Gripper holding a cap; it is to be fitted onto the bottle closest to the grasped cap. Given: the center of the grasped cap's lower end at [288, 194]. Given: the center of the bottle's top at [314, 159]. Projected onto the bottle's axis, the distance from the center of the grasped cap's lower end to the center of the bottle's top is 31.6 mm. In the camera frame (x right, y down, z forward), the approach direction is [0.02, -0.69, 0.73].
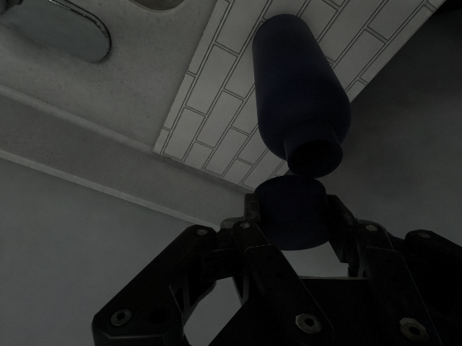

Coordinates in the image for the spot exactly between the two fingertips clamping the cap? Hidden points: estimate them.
[288, 207]
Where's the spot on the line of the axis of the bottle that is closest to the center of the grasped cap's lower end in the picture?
[324, 193]
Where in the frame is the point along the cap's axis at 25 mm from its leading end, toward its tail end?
[292, 233]
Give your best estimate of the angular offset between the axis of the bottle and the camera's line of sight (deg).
43 degrees
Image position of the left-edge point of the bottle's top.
[287, 165]
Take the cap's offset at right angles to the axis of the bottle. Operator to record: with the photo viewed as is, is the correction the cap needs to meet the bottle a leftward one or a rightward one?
Rightward
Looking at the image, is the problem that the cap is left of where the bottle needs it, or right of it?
It's left of it.
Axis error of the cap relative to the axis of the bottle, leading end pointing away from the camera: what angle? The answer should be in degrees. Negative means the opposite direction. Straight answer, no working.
-11
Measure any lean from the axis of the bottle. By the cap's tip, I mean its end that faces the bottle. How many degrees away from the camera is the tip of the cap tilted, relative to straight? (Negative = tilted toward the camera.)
-11°
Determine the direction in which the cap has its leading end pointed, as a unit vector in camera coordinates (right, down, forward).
[0.03, -0.81, 0.58]
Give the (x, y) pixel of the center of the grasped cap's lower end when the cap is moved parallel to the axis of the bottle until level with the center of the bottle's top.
[282, 159]
